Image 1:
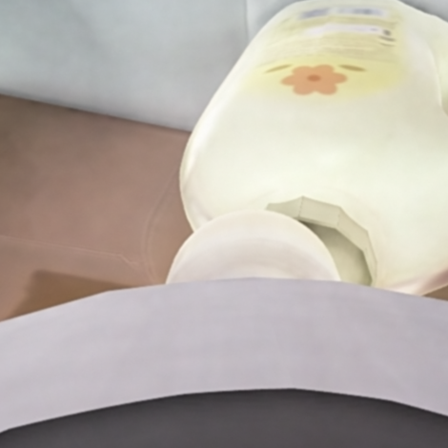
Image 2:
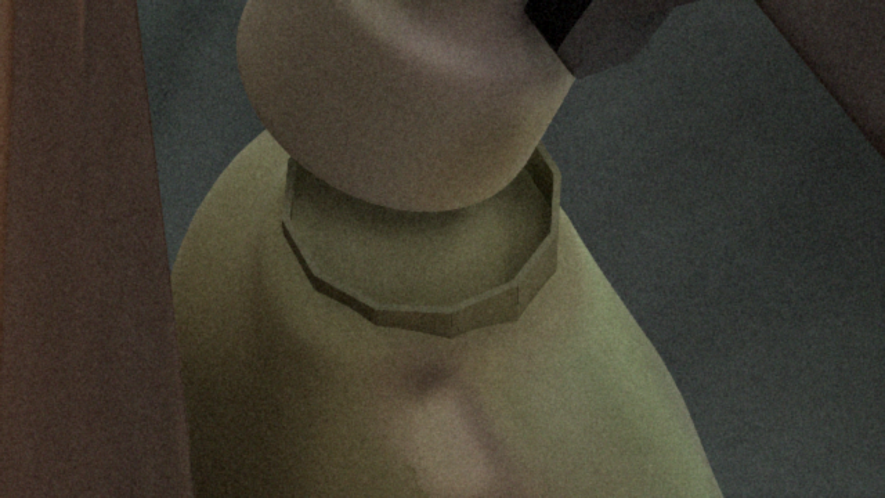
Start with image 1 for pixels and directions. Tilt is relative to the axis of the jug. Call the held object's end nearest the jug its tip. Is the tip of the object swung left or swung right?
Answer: It's swung left.

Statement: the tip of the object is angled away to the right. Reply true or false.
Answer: false

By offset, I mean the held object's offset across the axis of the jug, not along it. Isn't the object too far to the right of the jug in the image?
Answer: No

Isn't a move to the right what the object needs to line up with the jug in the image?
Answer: Yes

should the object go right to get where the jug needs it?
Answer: yes

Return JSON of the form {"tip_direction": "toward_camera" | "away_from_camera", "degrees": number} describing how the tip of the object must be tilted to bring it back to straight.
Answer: {"tip_direction": "toward_camera", "degrees": 21}

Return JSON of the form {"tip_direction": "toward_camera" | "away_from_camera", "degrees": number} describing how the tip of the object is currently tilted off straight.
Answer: {"tip_direction": "away_from_camera", "degrees": 21}

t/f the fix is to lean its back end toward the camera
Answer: false
